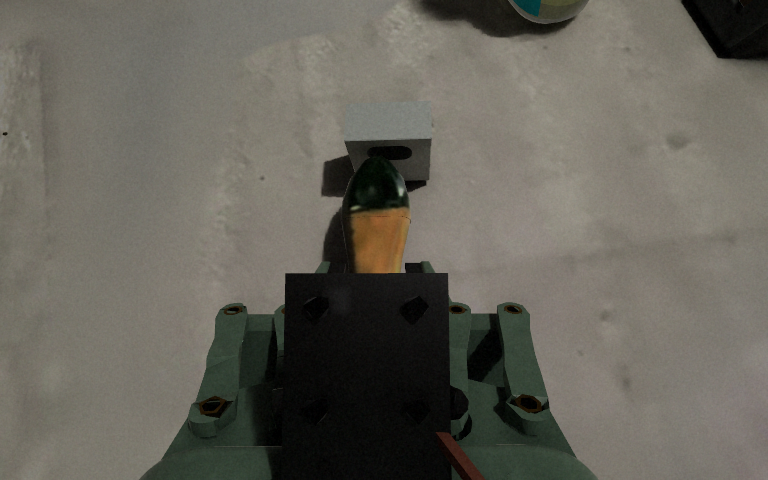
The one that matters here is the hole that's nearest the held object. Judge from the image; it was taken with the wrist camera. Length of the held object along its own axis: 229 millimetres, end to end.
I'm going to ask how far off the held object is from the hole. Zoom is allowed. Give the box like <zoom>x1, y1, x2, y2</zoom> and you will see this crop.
<zoom>260, 80, 460, 280</zoom>
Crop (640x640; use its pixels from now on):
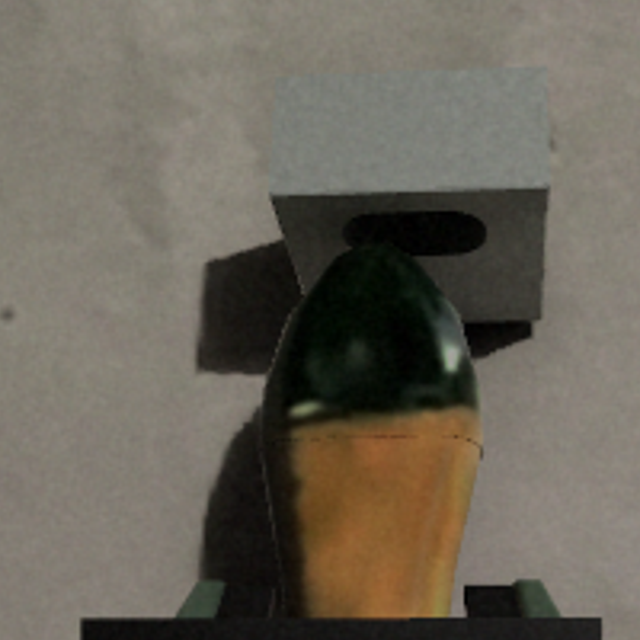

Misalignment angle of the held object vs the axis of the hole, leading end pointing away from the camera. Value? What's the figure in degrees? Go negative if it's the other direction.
4

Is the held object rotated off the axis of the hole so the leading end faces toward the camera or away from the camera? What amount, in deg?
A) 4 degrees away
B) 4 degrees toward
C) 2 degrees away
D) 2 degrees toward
A

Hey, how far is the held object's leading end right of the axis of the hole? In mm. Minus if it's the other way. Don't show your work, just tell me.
-6.9

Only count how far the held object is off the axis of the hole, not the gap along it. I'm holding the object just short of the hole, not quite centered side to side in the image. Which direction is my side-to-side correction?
Rightward.

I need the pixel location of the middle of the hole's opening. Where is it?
(414, 234)

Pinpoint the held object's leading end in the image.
(375, 244)

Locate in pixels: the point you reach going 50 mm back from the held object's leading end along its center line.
(369, 504)

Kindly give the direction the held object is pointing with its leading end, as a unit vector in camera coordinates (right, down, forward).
[0.01, -0.93, 0.36]

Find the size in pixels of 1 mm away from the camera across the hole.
2.9

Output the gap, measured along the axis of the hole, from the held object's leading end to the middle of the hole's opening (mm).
1.2 mm

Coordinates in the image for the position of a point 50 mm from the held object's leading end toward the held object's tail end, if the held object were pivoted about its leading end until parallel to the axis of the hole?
(366, 510)

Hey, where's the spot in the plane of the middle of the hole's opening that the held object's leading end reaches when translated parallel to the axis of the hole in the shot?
(375, 238)

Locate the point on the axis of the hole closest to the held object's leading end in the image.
(414, 240)

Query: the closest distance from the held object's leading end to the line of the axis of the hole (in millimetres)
7.1 mm
